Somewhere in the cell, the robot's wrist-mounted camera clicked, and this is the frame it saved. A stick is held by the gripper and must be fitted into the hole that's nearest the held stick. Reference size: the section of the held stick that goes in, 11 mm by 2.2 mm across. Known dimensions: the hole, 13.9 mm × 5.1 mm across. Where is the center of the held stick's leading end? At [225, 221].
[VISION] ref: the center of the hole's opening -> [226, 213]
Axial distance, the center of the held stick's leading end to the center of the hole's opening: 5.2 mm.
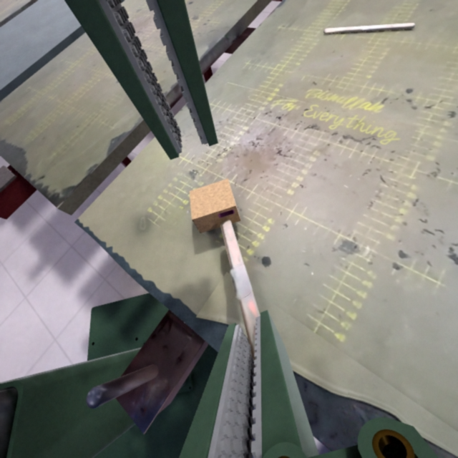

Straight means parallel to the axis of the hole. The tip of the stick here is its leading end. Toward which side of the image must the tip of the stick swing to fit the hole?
Right
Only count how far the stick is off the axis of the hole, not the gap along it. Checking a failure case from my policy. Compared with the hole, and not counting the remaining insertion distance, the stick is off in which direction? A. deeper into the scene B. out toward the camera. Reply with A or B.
A
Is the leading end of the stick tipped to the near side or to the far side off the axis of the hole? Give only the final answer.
far side
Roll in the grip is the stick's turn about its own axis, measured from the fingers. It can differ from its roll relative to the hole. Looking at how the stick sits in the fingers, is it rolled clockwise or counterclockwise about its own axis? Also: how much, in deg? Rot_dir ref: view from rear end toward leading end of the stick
Hard to tell from this view: somewhere between 7 deg clockwise and 23 deg counterclockwise. A closer look or another angle would help.
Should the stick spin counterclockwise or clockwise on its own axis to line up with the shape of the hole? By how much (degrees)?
Hard to tell from this view: somewhere between 35 deg clockwise and 5 deg clockwise. I'd look again from closer, or from another side.
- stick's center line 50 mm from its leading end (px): [236, 263]
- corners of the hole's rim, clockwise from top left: [218, 214], [232, 209], [233, 213], [220, 217]
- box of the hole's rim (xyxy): [218, 209, 233, 217]
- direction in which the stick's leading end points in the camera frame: [-0.19, -0.67, 0.72]
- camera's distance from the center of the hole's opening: 19.2 cm
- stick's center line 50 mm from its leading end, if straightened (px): [235, 267]
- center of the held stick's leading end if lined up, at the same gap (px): [227, 217]
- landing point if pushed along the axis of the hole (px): [224, 217]
